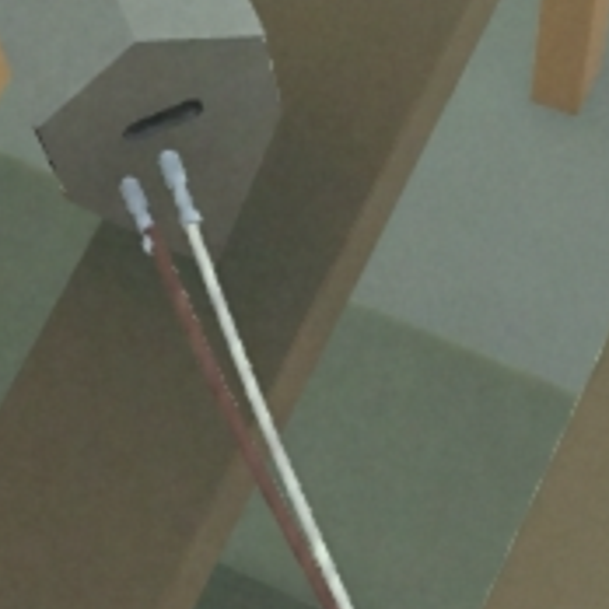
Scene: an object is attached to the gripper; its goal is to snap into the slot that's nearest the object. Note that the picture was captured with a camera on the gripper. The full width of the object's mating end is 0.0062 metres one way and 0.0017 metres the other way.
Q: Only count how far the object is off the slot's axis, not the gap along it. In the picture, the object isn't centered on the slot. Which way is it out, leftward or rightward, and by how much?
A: Leftward, 3 mm
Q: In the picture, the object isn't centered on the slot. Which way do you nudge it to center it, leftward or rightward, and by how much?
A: Rightward, 3 mm
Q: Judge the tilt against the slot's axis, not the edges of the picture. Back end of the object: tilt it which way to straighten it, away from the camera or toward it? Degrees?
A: Toward the camera, 4°
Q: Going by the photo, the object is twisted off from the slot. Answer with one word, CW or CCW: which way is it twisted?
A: CCW
